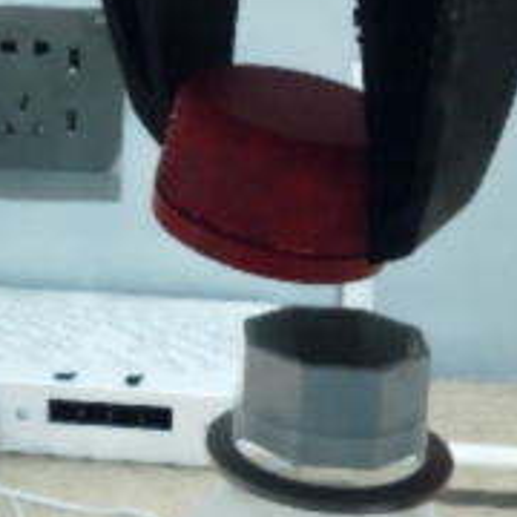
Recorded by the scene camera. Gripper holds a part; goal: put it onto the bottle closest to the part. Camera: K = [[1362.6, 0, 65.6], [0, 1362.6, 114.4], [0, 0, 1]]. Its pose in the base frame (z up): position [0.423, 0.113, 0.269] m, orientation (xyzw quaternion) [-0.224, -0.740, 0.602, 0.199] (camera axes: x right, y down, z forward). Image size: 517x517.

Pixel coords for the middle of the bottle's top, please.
(335, 335)

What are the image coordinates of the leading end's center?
(269, 225)

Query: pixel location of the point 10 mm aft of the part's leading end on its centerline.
(286, 153)

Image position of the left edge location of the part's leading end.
(151, 197)

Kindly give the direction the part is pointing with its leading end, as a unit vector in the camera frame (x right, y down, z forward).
[-0.17, 0.92, 0.35]

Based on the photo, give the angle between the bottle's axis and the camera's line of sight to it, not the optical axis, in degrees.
70

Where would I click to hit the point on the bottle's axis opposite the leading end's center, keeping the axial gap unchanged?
(343, 215)

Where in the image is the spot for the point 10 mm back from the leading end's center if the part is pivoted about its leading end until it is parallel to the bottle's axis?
(273, 148)

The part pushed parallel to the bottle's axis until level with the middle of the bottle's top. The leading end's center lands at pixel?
(262, 348)

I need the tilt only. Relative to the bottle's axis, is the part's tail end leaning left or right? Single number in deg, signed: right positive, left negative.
10

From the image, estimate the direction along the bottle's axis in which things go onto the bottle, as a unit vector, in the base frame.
[0.00, 0.00, -1.00]

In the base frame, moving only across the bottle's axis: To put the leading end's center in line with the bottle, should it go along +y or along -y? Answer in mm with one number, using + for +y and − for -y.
1.5

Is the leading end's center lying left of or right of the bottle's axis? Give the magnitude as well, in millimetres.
9.3 mm left

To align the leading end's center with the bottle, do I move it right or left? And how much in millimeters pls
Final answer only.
9.3 mm right

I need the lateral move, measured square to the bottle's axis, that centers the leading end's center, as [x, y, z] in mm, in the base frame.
[-11.8, 1.5, 0.0]

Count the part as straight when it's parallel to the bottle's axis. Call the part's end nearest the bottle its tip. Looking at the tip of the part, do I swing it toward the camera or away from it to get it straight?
Toward

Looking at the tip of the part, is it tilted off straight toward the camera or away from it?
Away

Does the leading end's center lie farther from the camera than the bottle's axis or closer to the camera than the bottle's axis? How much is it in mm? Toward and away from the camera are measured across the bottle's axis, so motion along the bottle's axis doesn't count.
7.4 mm closer

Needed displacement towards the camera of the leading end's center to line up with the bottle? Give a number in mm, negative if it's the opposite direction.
-7.4

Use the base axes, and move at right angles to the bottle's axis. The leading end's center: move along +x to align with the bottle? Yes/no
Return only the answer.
No
